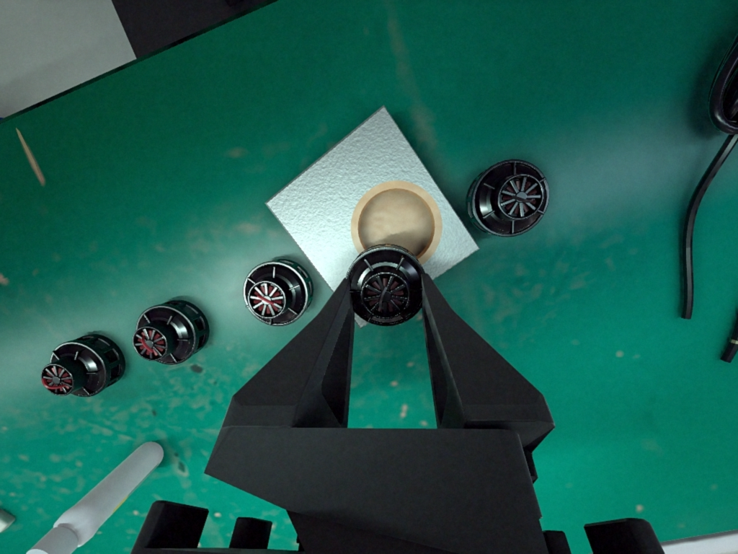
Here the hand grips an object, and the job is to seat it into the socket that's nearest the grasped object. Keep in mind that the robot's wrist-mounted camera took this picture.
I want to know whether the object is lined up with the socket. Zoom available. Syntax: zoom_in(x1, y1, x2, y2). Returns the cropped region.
zoom_in(260, 130, 530, 400)
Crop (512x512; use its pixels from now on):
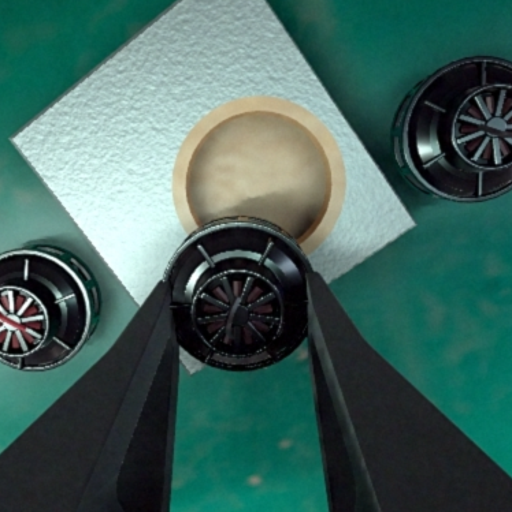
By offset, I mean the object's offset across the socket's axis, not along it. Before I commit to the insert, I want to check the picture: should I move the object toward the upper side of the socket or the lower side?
Move it toward the upper side in the picture.
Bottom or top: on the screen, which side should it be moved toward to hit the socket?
top
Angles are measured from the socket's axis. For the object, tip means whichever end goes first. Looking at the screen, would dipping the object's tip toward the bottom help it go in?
Yes
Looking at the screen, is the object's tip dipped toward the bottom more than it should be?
No
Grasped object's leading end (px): [239, 284]
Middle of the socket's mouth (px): [258, 186]
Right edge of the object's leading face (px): [311, 285]
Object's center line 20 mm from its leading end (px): [238, 306]
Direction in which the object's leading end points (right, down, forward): [0.07, -0.25, 0.96]
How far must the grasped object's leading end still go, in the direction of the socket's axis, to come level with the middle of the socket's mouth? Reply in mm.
Hard to tell from nearly end-on: roughly 2 to 17 mm. A look from the side would settle it.
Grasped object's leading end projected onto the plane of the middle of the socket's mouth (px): [239, 281]
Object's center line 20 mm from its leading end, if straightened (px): [238, 301]
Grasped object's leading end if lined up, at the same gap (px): [258, 186]
